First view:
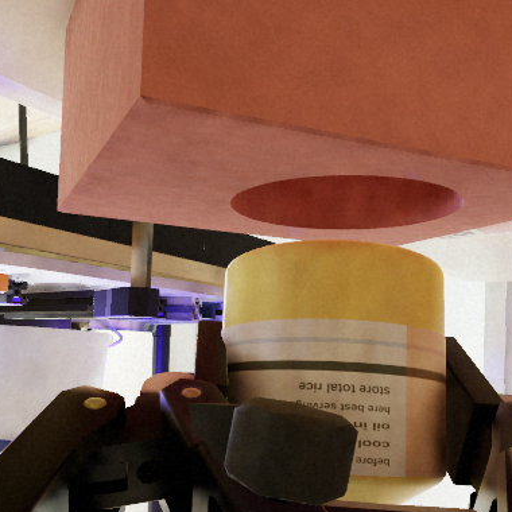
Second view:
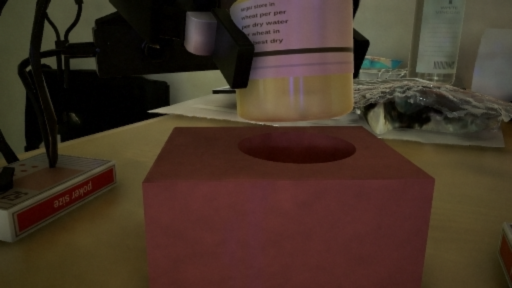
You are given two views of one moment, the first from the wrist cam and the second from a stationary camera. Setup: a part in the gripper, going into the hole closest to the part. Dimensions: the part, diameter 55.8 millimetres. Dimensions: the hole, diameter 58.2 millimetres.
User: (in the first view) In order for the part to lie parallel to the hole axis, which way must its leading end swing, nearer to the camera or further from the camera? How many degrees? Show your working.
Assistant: If it were straight, the part would be seen about 82° from end-on
It's seen about 75° from end-on
Its back end leans 82 - 75 = 7° nearer to the camera, so its leading end points further from the camera
Final answer: 7 deg nearer
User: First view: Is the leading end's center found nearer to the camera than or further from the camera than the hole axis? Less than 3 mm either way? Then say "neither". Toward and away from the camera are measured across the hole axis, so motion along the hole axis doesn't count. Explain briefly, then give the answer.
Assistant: The first view: leading end at x=331, y=266, hole at x=343, y=207
The second view: leading end at x=294, y=116, hole at x=296, y=145
Let g be the gap along the axis, d the offset away from the first view's camera, and s the offset to the right in the first view
s ≈ -2.4 mm
In the first view it looks 15.1 mm out along the axis: 0.97 g + 0.23 d = 15.1
In the second view it looks -1.2 mm across the axis (right is positive): 0.67 d + 0.74 s = -1.2
Solving: g = 15.4 mm, d = 0.9 mm
Final answer: neither
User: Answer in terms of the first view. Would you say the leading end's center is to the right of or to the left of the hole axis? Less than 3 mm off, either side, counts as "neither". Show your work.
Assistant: Leading end at x=331, y=266, hole at x=343, y=207
Gap along the axis ≈ 15.3 mm
Pushed straight in, it lands at x=333, y=208
Its miss has a component of 9.6 px to the left
Scale that way ≈ 3.95 px/mm
Offset = 9.6 / 3.95 = 2.4 mm
Final answer: neither
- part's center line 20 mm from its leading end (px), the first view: x=329, y=343
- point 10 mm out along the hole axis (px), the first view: x=341, y=245
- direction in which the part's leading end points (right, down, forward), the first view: [0.06, -0.99, 0.15]
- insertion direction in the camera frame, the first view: [0.04, -1.00, 0.03]
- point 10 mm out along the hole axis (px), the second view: x=296, y=125
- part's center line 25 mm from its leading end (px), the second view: x=292, y=63
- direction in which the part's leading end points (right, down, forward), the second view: [0.06, 0.98, 0.16]
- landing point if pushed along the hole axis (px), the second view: x=293, y=146
